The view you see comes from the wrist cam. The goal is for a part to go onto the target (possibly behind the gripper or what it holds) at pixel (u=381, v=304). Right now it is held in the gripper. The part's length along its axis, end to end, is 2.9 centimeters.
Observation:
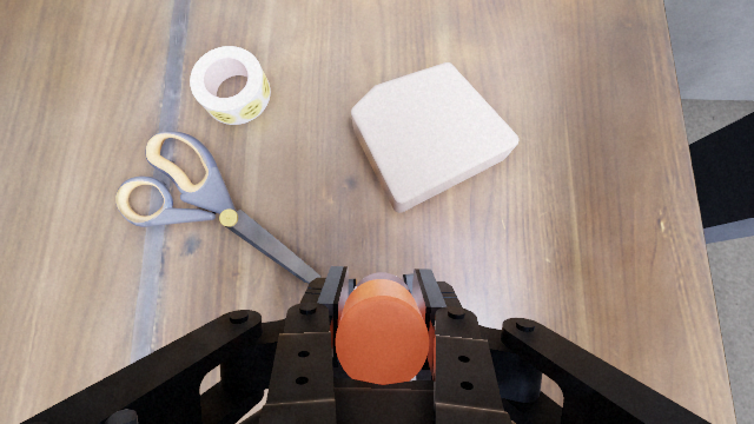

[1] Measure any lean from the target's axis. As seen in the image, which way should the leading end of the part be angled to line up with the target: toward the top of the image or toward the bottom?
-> bottom
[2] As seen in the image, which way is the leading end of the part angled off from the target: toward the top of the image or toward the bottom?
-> top
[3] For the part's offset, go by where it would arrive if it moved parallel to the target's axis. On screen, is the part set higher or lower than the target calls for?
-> lower
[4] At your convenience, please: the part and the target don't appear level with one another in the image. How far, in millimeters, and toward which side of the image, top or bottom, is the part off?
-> Toward the bottom, 4 mm
